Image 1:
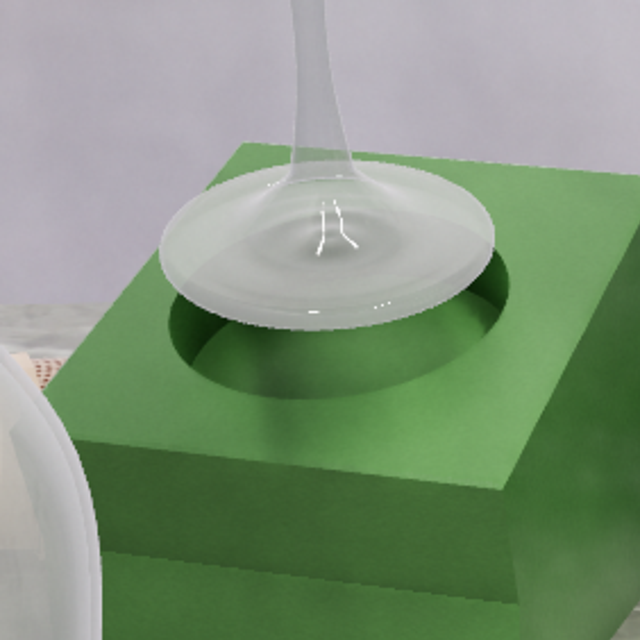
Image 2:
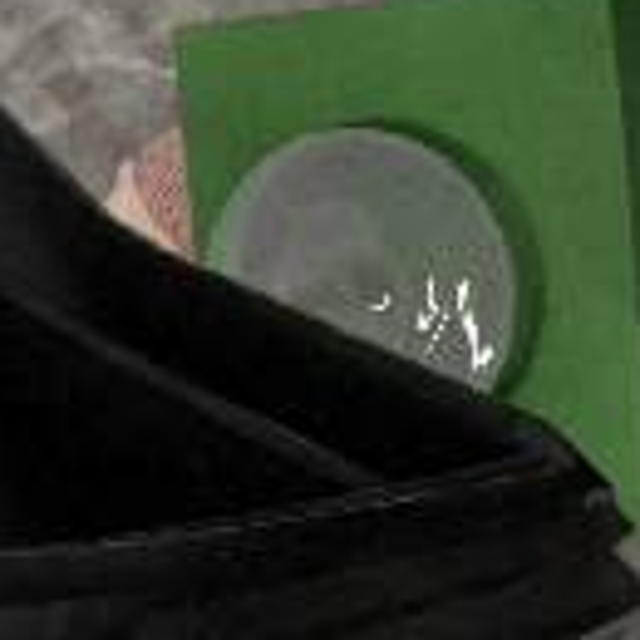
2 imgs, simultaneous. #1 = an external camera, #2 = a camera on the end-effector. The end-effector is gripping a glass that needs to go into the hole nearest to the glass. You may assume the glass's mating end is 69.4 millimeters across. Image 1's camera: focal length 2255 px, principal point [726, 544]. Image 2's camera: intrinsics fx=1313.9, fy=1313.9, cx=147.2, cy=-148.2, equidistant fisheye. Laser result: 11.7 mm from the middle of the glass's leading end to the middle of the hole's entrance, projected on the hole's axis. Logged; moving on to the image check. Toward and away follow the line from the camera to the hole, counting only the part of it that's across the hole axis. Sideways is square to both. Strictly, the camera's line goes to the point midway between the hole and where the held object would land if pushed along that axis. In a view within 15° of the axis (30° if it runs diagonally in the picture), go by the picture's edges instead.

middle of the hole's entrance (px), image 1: [339, 299]
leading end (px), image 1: [329, 251]
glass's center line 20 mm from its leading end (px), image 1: [321, 164]
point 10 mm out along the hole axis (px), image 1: [332, 259]
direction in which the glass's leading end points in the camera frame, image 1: [-0.02, 0.81, 0.58]
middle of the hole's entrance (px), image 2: [384, 286]
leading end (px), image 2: [357, 295]
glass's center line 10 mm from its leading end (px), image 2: [335, 301]
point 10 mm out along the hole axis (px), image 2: [363, 295]
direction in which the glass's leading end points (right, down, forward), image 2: [0.56, 0.17, 0.81]
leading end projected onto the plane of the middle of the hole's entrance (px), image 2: [382, 283]
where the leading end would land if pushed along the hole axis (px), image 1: [338, 297]
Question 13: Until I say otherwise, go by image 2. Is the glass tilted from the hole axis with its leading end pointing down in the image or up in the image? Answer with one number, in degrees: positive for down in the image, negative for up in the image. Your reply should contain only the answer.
4
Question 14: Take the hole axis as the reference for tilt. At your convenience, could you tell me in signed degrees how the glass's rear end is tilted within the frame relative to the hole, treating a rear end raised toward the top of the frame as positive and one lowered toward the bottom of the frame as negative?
+4°
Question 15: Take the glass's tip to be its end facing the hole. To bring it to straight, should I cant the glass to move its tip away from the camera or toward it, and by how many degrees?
Tip toward the camera, 5°
